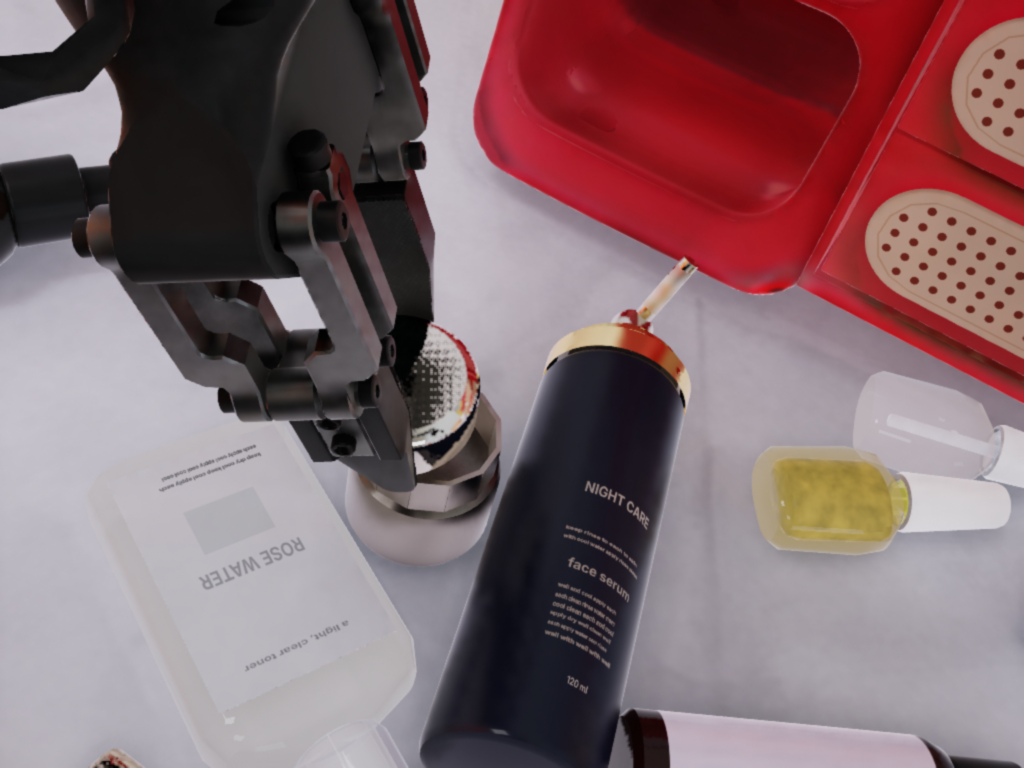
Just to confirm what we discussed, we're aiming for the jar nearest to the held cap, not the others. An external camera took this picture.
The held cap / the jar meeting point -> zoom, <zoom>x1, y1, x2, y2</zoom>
<zoom>240, 250, 570, 580</zoom>
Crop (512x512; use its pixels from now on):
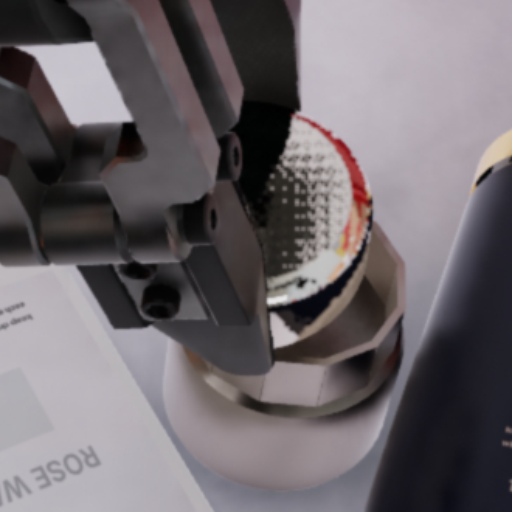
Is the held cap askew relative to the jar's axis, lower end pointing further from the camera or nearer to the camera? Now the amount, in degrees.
further, 7 degrees
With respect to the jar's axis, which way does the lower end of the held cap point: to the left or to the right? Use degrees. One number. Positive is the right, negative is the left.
+4
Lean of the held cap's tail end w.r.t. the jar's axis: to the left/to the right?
left
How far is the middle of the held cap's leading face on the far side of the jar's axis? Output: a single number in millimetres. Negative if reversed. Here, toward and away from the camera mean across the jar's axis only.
+0.5
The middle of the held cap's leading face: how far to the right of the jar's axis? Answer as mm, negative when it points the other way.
-9.9
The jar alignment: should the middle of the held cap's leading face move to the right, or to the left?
right
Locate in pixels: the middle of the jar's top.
x=300, y=275
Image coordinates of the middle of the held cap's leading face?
x=244, y=242
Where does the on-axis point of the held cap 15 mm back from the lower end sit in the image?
x=246, y=191
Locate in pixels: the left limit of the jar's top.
x=192, y=255
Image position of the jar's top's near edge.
x=284, y=363
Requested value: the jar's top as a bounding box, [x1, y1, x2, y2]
[191, 191, 406, 366]
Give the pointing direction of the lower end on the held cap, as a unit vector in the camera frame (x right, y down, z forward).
[-0.10, 0.55, 0.83]
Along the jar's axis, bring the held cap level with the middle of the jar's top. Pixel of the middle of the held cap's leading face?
x=241, y=261
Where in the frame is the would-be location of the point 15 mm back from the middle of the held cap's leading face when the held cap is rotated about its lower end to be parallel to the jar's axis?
x=254, y=183
